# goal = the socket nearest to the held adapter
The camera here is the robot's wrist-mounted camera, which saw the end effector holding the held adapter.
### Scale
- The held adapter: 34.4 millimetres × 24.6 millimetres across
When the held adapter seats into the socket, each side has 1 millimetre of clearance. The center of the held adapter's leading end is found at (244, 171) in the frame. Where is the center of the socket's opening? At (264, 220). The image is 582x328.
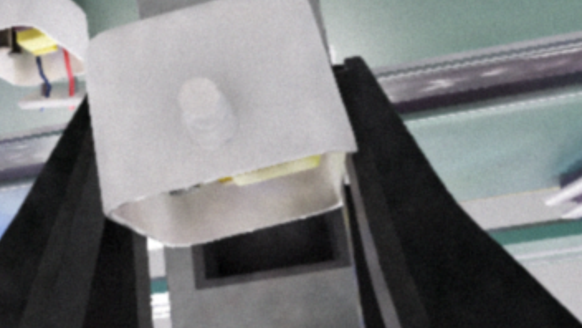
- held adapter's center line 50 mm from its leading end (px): (201, 81)
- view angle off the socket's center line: 10°
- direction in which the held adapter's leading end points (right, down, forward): [0.14, 0.26, 0.96]
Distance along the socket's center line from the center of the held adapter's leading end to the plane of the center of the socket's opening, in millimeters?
Hard to tell when looking along the axis: about 32 to 50 mm. A side view would help.
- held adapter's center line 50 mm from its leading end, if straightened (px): (204, 75)
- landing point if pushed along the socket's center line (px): (261, 212)
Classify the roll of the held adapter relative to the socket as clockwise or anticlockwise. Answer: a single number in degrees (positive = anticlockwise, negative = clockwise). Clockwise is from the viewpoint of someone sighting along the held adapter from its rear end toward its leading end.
5
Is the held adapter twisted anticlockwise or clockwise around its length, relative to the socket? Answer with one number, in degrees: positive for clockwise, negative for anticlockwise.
-5
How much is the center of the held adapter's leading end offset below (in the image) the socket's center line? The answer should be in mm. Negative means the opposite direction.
-2.2
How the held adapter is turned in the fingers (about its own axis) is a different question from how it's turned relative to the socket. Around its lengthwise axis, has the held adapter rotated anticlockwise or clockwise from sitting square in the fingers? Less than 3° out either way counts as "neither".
anticlockwise
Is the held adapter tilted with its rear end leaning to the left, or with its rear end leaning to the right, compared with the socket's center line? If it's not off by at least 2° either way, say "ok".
ok
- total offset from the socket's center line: 2.4 mm
